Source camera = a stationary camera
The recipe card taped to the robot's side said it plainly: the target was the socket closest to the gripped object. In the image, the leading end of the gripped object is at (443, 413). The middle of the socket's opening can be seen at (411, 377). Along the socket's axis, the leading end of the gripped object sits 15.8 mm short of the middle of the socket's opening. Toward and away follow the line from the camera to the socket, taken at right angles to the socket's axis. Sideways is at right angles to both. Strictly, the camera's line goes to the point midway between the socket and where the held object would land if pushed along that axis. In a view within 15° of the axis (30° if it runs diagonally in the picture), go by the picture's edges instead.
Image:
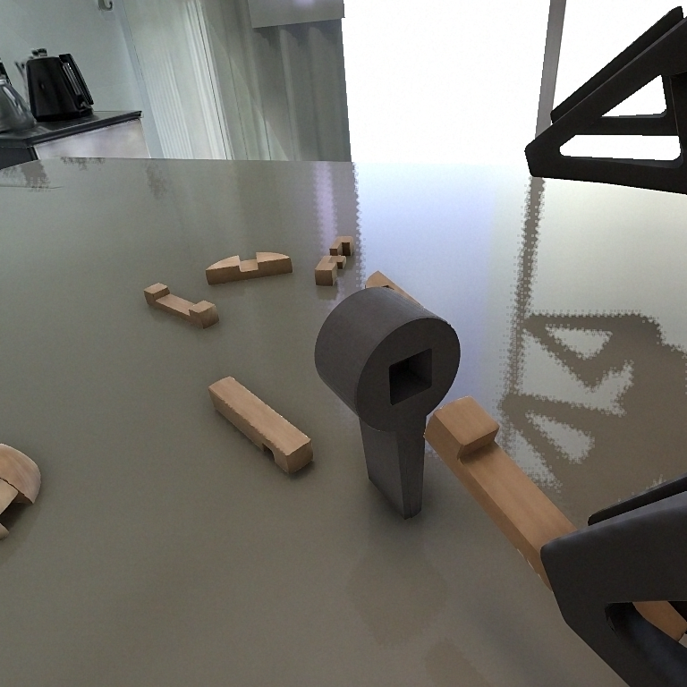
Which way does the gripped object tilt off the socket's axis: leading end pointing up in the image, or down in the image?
Up
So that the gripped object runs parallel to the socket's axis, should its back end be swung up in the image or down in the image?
Up
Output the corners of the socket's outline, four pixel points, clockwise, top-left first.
(388, 366), (431, 347), (431, 387), (390, 406)
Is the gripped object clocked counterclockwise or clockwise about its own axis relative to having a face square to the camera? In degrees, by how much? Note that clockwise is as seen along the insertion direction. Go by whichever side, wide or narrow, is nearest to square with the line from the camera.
36 degrees clockwise
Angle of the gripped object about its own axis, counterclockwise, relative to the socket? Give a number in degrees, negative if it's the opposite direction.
-3
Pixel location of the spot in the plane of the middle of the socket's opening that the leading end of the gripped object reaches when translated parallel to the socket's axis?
(403, 380)
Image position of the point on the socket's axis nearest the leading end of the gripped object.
(451, 408)
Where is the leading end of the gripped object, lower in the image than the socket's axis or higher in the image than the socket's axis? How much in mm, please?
2.0 mm lower
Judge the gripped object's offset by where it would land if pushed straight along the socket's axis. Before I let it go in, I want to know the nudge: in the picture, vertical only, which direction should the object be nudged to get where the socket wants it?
Up
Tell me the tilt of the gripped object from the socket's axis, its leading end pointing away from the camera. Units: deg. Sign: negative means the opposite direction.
-11
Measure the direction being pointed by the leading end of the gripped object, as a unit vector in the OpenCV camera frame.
[-0.51, -0.62, 0.60]
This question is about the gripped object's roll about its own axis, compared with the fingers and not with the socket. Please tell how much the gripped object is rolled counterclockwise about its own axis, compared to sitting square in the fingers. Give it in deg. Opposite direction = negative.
0
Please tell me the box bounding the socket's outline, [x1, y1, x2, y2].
[388, 347, 431, 406]
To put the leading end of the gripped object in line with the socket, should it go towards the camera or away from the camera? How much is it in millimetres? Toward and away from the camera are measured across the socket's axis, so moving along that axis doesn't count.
1.5 mm away
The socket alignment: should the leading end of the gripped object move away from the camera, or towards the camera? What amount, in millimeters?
1.5 mm away
